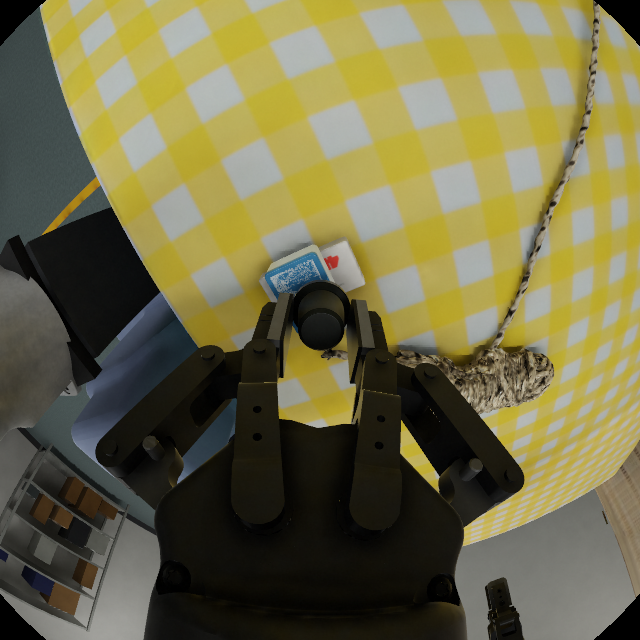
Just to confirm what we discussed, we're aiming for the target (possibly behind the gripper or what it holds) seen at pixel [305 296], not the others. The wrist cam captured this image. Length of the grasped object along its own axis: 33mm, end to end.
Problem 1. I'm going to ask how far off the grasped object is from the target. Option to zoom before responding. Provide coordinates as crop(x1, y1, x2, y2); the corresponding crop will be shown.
crop(220, 210, 410, 400)
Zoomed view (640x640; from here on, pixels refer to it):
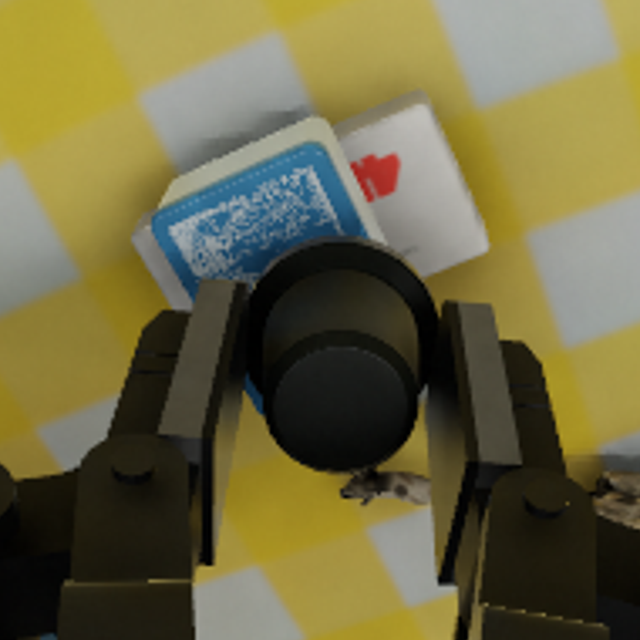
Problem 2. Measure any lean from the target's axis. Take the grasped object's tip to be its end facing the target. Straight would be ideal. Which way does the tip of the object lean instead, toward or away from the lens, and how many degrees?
Away from the lens, 10°
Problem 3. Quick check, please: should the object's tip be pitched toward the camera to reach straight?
Yes
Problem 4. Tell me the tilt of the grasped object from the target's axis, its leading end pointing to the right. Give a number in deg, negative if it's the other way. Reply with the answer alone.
0
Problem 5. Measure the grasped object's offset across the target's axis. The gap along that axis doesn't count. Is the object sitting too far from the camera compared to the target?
Yes
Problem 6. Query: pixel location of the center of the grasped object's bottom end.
[339, 327]
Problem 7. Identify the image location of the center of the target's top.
[289, 292]
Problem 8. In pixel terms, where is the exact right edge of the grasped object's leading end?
[436, 336]
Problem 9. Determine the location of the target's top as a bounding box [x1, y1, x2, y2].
[141, 138, 429, 426]
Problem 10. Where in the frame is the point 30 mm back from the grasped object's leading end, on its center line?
[340, 400]
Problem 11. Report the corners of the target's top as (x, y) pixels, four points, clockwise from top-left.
[141, 219], [319, 138], [429, 363], [263, 426]
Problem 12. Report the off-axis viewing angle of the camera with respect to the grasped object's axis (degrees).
18°
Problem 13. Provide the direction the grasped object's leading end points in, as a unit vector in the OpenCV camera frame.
[0.00, -0.36, 0.93]
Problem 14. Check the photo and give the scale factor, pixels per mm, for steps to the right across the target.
6.2
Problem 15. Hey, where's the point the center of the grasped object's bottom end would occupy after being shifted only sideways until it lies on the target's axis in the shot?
[287, 305]
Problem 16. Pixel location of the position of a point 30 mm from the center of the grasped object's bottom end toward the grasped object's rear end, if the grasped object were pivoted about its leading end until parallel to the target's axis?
[334, 434]
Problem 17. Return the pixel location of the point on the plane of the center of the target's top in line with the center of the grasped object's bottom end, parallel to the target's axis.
[340, 314]
